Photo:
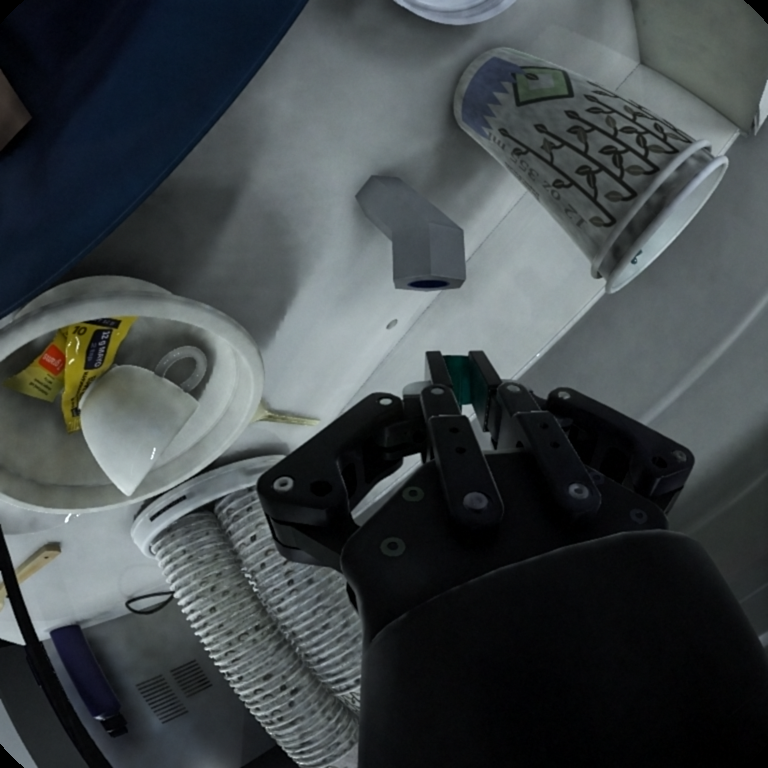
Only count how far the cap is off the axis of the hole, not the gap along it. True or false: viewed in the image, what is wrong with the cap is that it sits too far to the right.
True
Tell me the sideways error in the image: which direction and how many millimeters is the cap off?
Right, 11.5 mm
